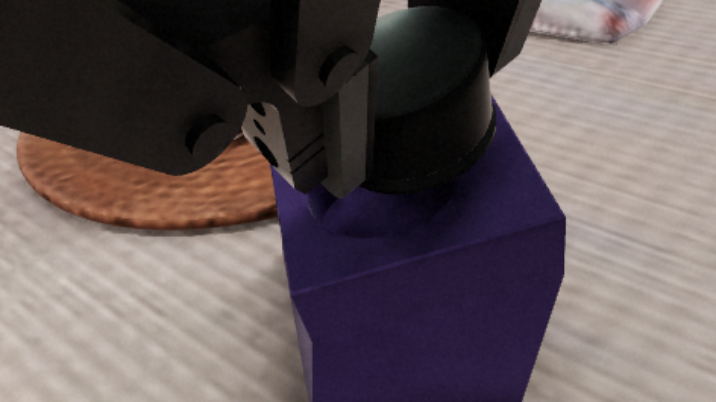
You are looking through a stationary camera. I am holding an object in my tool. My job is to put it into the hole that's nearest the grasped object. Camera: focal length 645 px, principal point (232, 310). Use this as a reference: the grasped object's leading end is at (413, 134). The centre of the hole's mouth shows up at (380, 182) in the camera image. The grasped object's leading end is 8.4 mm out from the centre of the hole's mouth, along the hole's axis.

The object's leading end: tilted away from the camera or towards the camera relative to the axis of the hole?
away
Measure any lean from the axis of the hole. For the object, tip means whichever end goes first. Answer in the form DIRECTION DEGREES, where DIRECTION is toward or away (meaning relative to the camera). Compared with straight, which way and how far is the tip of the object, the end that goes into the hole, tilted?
away 5.3
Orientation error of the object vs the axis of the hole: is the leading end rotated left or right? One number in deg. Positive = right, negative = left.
2.1
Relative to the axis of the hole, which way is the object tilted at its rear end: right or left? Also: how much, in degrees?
left, 2.1°
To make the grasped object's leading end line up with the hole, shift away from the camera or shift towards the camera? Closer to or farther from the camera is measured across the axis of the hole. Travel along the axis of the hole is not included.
towards
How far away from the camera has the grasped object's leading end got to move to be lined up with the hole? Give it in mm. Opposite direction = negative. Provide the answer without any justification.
-2
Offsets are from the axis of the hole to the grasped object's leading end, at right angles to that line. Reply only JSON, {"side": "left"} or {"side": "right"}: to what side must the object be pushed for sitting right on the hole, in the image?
{"side": "left"}
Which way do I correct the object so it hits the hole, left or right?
left
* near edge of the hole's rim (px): (390, 235)
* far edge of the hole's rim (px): (372, 137)
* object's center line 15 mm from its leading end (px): (398, 71)
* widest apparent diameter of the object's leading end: 164 px
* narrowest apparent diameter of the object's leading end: 107 px
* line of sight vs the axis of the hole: 49.3°
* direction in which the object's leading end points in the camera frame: [0.38, 0.52, 0.76]
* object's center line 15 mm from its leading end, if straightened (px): (400, 65)
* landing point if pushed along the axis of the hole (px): (419, 167)
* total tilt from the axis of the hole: 5.7°
